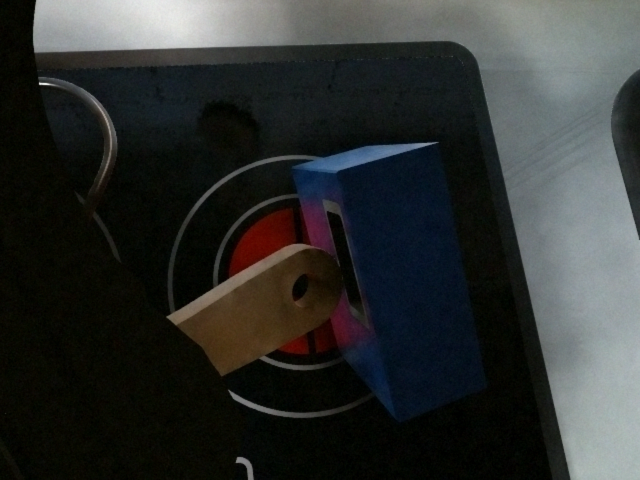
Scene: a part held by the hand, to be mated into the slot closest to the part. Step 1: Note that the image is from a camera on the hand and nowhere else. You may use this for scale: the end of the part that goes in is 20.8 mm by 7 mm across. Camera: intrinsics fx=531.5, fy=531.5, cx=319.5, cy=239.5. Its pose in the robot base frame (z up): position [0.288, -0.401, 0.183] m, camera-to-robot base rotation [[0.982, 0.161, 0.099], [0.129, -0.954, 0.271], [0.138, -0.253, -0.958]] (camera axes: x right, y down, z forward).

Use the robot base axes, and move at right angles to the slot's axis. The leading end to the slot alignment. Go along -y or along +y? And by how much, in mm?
0 mm
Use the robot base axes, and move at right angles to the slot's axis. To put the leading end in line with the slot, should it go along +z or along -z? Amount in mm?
+z, 3 mm
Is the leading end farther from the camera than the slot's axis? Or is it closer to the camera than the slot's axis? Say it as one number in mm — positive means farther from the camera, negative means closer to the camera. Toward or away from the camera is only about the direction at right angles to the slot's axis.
3
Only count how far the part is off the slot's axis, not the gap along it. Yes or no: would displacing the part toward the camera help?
Yes
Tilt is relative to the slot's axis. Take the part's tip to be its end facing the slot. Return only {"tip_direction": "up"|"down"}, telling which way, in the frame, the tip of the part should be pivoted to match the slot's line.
{"tip_direction": "down"}
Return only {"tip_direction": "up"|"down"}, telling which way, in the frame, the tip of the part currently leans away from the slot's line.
{"tip_direction": "up"}
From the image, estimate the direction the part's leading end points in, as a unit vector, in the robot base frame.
[0.75, 0.61, -0.25]
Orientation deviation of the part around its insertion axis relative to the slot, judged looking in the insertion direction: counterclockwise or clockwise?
clockwise
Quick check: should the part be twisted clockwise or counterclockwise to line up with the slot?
counterclockwise
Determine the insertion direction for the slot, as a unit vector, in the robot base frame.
[0.89, 0.45, 0.00]
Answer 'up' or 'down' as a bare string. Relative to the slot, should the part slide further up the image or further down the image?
up
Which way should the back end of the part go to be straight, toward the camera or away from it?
Away from the camera, by 16°.
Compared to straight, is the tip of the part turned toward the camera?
No
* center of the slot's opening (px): [345, 262]
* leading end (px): [334, 269]
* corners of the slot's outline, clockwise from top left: [325, 210], [340, 215], [365, 317], [349, 304]
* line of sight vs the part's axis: 62°
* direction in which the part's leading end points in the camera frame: [0.78, -0.40, 0.48]
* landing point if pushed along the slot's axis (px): [343, 266]
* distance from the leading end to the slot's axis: 3 mm
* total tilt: 19°
